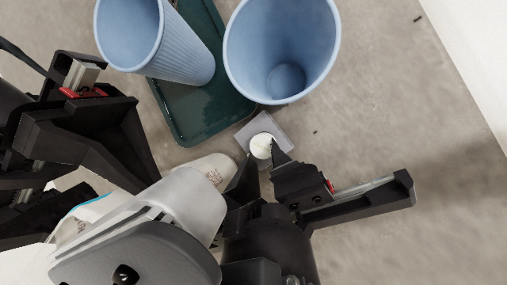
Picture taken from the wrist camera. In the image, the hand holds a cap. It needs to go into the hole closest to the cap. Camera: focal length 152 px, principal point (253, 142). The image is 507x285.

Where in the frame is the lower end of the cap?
(265, 144)
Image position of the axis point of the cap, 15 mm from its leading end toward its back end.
(261, 147)
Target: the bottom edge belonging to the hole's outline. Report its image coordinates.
(264, 155)
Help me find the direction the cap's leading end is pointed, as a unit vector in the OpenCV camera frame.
[0.35, -0.20, 0.91]
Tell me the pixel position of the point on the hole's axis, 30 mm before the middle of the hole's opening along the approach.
(258, 147)
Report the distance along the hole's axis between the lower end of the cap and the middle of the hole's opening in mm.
Hard to tell from nearly end-on: probably 7 to 28 mm. A side view would settle it.
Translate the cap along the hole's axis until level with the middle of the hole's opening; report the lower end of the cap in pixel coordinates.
(266, 143)
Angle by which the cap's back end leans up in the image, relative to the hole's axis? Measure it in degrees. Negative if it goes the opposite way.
-5
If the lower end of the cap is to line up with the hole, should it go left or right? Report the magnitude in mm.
Left, 3.2 mm
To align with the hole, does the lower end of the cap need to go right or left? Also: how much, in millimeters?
Left, 3.2 mm
